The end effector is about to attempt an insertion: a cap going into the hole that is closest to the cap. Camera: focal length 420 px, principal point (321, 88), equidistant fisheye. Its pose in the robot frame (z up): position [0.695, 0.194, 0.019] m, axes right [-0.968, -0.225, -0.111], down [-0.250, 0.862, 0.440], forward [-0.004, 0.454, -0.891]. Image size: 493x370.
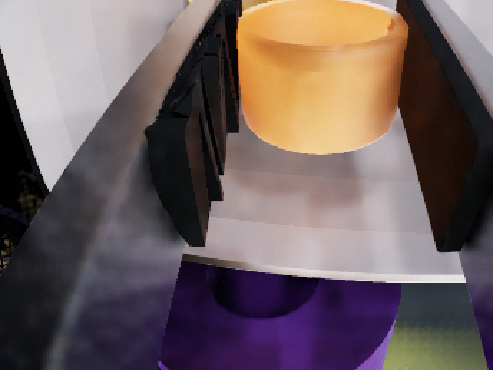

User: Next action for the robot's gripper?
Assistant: Shift the cap 15.2 mm to the left and 5.2 mm away from the viewer. Then push it straight in.

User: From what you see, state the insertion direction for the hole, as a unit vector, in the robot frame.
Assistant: [-0.22, 0.98, 0.00]

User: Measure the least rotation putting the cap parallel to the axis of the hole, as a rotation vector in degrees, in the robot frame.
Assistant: [1, 0, 0]

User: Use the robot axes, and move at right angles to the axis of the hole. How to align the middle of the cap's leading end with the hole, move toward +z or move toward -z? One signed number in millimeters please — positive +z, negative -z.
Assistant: -1.8

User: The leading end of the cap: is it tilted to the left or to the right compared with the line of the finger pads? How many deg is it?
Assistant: 2° right

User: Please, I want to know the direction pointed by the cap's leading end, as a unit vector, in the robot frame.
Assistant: [-0.21, 0.98, -0.02]

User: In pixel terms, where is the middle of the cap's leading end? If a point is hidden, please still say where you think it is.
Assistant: (319, 112)

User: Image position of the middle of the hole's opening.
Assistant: (262, 272)

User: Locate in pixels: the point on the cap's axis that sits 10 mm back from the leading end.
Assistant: (320, 65)

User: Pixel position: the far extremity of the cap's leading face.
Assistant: (313, 79)

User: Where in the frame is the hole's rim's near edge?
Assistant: (263, 319)

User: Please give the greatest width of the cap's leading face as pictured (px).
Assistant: 152

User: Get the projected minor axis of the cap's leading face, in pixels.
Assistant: 78

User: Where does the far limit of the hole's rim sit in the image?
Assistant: (262, 232)

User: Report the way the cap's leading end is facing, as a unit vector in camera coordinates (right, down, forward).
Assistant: [-0.01, 0.89, 0.46]

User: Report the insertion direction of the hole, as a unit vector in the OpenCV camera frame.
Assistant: [-0.01, 0.90, 0.44]

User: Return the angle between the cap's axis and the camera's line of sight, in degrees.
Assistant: 60

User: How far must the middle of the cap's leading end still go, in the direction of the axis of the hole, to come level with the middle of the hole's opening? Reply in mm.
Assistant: 54.0 mm

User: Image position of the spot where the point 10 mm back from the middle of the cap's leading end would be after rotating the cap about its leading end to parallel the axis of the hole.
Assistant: (320, 65)

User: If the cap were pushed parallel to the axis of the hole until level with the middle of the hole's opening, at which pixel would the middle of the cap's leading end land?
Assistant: (318, 283)
